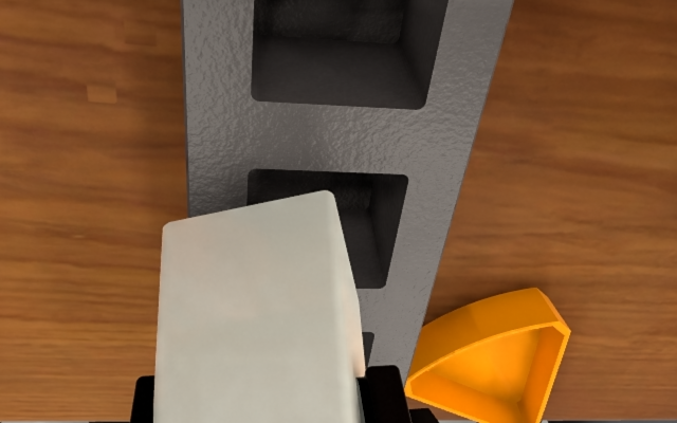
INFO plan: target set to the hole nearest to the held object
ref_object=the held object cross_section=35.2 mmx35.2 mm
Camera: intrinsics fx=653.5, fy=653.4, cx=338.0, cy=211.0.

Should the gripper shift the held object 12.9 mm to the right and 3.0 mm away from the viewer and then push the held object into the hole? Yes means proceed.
No. Roll the held object 17 deg clockwise, as seen from its rear end. Then make that move, and push it straight in.
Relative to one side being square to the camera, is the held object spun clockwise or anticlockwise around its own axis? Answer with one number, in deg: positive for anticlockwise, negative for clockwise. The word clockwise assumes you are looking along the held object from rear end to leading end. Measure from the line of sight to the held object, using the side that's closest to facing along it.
13
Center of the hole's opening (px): (322, 233)
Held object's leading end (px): (267, 265)
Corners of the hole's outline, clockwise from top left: (248, 168), (410, 174), (384, 289), (243, 287)
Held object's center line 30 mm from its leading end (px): (270, 379)
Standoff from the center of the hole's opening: 12.7 mm
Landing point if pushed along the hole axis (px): (266, 227)
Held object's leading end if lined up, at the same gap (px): (326, 270)
